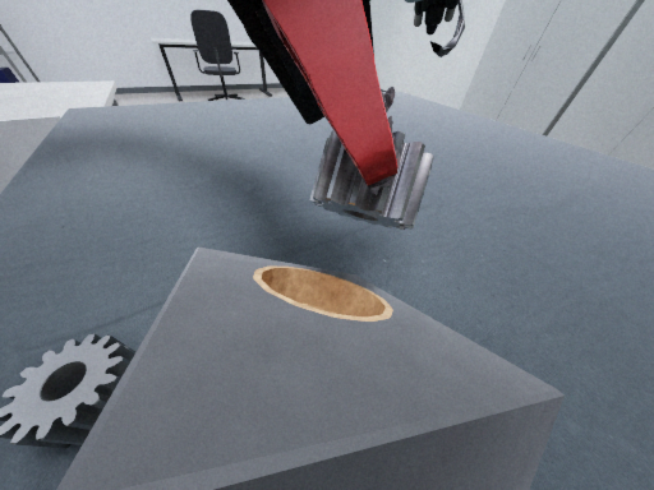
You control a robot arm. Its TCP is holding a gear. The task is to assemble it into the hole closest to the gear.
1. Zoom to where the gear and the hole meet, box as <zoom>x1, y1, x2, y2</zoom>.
<zoom>210, 120, 500, 410</zoom>
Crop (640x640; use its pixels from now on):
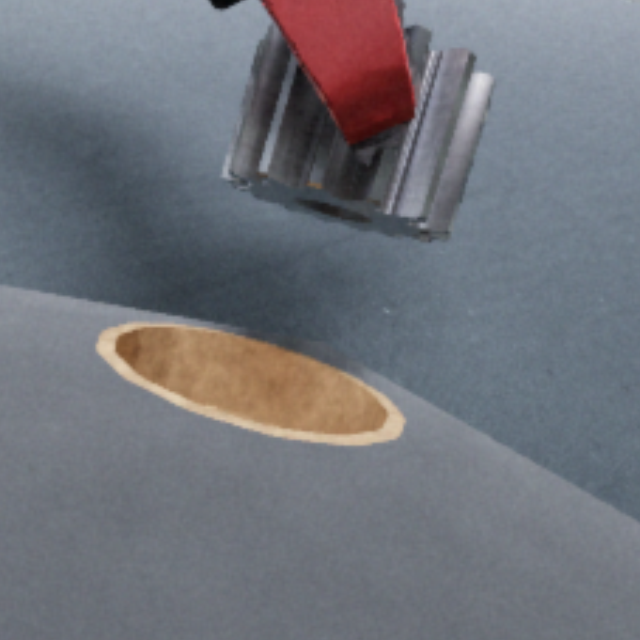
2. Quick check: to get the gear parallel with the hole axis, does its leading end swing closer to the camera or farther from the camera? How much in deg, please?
farther, 1.9 degrees
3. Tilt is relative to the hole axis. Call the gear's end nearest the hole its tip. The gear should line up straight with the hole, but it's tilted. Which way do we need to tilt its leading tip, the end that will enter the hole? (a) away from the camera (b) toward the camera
a
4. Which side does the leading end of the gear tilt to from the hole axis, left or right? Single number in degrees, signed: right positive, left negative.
-0.6
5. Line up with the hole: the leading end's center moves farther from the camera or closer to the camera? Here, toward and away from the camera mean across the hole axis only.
closer
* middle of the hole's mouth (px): [252, 370]
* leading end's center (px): [331, 211]
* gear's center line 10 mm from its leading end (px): [347, 158]
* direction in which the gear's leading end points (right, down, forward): [-0.28, 0.96, 0.04]
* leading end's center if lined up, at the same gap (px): [301, 194]
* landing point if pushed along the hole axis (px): [289, 361]
